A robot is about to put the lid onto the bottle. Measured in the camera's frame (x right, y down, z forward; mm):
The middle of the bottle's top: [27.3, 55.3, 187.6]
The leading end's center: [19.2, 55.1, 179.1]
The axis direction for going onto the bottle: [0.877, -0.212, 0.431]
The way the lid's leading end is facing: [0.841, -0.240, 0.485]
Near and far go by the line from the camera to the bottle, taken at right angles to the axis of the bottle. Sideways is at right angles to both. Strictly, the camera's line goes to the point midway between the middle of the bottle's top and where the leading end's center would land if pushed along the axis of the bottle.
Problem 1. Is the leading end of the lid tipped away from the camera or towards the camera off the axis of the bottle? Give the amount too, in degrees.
away, 3 degrees
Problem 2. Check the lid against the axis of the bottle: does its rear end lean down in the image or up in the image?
down
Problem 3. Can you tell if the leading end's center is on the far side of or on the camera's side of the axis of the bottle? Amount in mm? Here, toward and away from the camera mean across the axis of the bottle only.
camera's side, 5 mm
